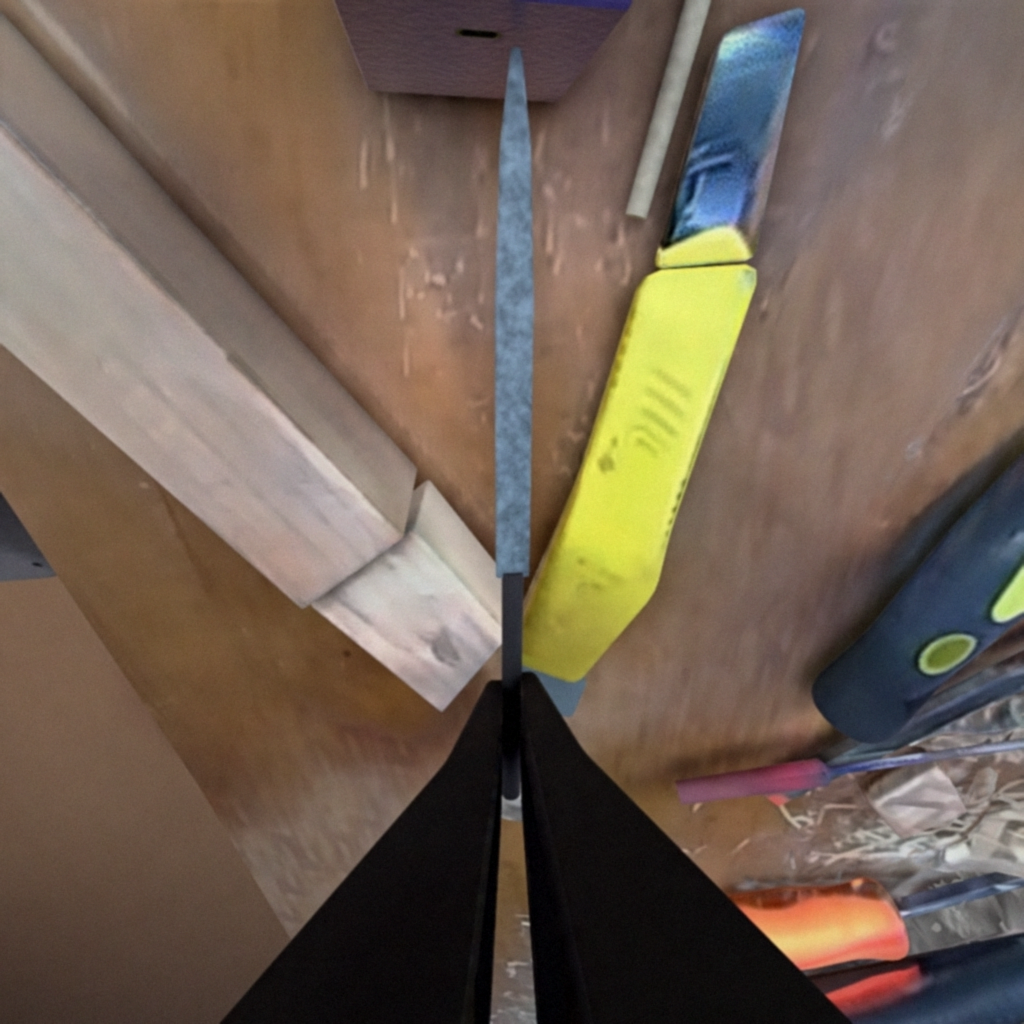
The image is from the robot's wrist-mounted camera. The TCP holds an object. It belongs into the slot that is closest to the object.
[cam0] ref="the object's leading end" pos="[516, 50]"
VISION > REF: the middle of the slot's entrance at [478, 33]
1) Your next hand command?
Tilt the object's back end 10° away from the camera, pivoting on its leading end. Shift the object 5.6 mm left. Then guide it straight in.
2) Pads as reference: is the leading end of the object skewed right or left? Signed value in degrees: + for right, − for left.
0
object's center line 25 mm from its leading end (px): [514, 238]
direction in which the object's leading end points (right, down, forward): [0.00, -0.96, -0.29]
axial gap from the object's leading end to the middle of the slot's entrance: 1.9 mm
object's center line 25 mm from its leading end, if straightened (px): [513, 242]
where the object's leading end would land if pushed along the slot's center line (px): [516, 33]
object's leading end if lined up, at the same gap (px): [478, 50]
